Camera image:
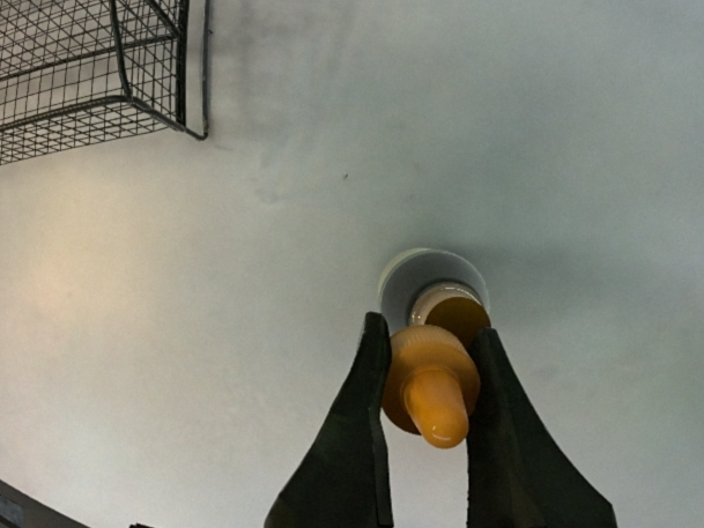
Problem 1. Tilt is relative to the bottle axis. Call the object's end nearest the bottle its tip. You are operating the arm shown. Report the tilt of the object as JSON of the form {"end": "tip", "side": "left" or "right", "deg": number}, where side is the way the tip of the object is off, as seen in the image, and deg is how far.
{"end": "tip", "side": "left", "deg": 2}
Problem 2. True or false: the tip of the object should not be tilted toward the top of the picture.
True
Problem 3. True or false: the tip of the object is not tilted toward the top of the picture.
False
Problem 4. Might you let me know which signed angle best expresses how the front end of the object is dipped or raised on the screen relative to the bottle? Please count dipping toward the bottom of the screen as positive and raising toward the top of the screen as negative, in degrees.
-5°
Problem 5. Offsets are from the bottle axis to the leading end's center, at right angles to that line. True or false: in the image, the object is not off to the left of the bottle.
False
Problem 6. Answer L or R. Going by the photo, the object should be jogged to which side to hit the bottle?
R
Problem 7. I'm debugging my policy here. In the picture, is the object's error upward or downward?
Downward
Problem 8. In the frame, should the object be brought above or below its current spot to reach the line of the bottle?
Above
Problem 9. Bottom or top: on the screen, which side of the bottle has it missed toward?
bottom
